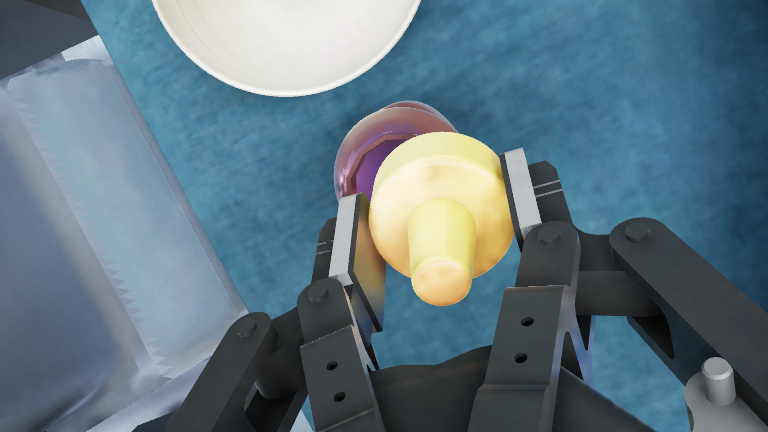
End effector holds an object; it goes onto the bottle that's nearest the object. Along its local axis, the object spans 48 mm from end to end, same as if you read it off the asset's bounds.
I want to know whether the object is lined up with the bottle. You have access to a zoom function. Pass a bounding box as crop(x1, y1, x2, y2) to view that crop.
crop(260, 50, 570, 360)
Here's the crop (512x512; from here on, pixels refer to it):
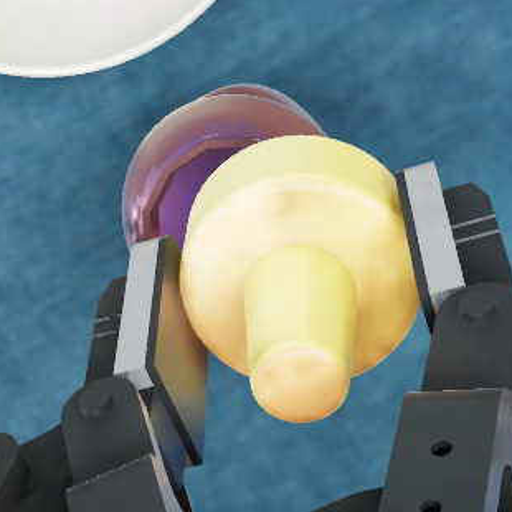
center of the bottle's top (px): (233, 231)
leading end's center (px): (300, 236)
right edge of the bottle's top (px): (326, 231)
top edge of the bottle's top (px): (233, 138)
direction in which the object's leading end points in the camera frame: [0.07, -0.49, 0.87]
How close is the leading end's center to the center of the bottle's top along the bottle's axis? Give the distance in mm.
Can't tell exactly when looking along the axis: about 0 to 17 mm. A side view would settle it.
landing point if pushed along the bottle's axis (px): (301, 232)
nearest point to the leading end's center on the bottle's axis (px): (230, 235)
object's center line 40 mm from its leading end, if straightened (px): (299, 259)
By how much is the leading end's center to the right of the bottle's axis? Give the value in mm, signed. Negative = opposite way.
13
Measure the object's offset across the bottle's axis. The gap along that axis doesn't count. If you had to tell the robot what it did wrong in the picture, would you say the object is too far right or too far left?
I'd say it's too far right.
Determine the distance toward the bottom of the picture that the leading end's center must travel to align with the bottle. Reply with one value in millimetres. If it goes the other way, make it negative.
0
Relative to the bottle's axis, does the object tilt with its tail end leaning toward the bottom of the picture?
yes
